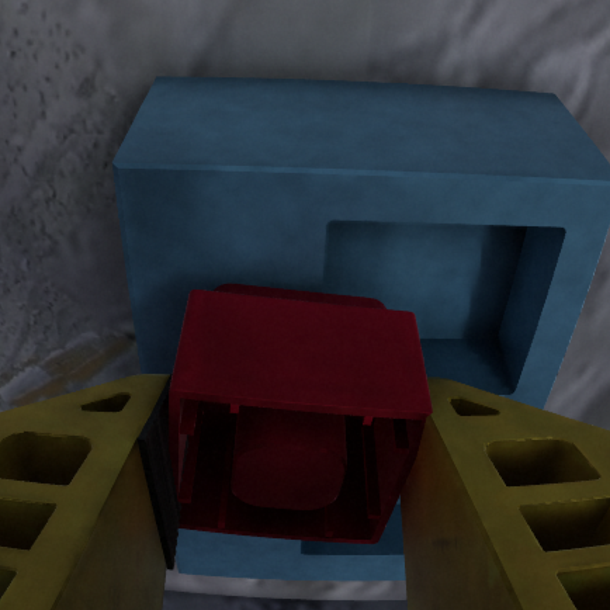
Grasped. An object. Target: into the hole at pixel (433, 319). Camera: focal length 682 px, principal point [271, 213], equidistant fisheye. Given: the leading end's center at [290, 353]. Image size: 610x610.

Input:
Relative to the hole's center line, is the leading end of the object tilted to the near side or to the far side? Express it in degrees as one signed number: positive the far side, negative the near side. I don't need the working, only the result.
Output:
0
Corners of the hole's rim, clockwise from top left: [326, 219], [567, 227], [513, 394], [313, 394]
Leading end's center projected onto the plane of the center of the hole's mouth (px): [290, 347]
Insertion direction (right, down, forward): [0.04, -0.54, 0.84]
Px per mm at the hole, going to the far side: 4.8
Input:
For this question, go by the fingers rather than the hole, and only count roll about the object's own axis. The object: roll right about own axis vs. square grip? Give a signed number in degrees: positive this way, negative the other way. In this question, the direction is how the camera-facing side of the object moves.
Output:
6
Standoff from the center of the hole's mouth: 1 mm
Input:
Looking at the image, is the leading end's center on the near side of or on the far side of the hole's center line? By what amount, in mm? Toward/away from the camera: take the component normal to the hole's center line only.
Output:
Far side, 3 mm
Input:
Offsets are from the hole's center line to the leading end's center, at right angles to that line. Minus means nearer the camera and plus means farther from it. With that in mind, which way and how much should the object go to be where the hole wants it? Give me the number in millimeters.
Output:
-3 mm
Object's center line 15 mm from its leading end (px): [289, 426]
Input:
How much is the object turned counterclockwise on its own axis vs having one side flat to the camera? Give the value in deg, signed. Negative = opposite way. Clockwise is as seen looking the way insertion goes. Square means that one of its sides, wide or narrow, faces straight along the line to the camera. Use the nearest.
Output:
-6
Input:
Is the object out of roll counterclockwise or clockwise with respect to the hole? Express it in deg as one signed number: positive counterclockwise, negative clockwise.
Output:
-6
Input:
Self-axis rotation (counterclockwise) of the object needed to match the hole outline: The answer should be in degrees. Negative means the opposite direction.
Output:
6
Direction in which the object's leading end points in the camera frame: [0.04, -0.54, 0.84]
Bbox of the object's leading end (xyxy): [203, 279, 391, 414]
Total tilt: 0 deg
